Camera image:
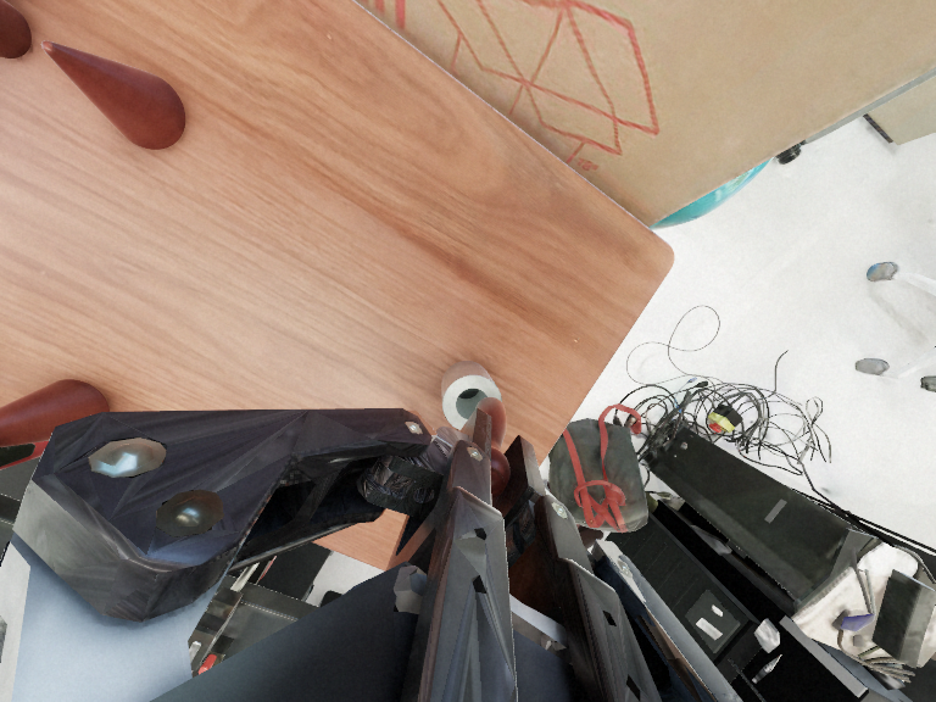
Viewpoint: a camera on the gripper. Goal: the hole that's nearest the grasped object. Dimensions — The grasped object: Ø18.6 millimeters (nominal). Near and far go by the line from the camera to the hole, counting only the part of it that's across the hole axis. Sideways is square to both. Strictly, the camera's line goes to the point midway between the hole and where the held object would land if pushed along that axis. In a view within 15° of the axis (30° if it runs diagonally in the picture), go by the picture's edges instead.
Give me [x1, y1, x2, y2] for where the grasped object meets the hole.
[440, 340, 570, 470]
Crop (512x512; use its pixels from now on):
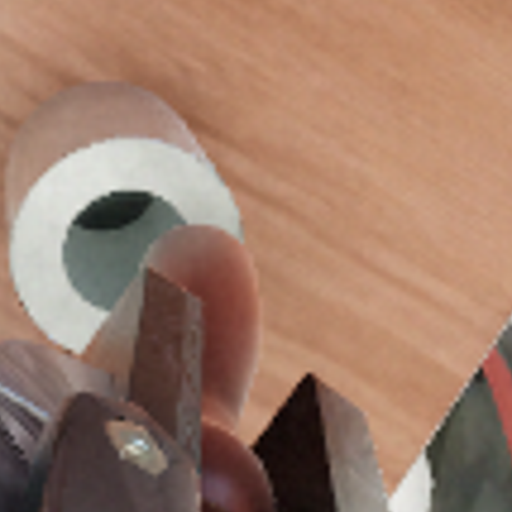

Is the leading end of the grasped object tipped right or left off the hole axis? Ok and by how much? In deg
10° right

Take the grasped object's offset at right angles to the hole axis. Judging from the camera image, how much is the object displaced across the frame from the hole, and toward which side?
8.5 mm toward the right

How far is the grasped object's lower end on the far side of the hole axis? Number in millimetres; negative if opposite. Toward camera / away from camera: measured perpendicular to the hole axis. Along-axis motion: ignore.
6.5

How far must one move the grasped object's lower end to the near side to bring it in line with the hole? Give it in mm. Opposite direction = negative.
6.5

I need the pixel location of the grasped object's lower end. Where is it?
(197, 277)

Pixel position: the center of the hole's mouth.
(127, 252)

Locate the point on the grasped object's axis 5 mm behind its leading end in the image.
(196, 289)

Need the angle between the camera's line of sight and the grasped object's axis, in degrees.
21

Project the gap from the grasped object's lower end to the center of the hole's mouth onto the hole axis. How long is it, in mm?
3.8 mm

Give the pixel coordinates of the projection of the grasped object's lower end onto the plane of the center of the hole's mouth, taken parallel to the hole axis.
(193, 268)
